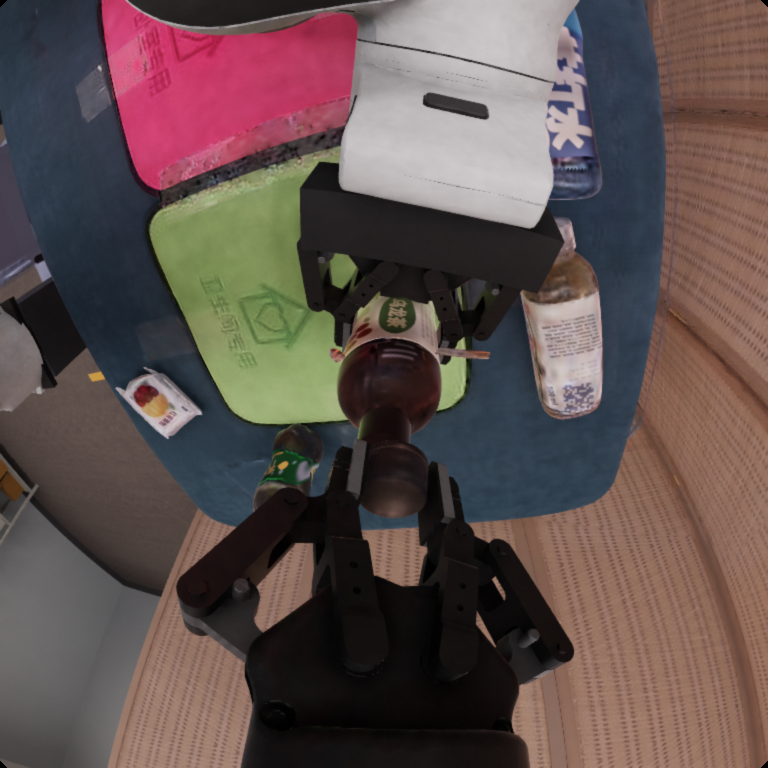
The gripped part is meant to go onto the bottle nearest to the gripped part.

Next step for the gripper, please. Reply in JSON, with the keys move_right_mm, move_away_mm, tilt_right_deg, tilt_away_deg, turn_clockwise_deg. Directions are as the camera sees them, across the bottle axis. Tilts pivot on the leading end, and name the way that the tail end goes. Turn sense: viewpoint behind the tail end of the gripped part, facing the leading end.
{"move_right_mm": -6.6, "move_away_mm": 2.5, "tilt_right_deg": 1, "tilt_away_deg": 0, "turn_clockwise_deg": 0}
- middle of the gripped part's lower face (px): (394, 462)
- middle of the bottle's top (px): (382, 452)
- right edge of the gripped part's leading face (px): (428, 465)
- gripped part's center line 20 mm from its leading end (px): (391, 495)
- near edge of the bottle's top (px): (383, 433)
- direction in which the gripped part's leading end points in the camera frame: [0.09, -0.60, 0.80]
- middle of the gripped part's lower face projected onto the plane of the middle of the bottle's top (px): (395, 450)
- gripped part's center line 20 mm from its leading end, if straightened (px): (392, 495)
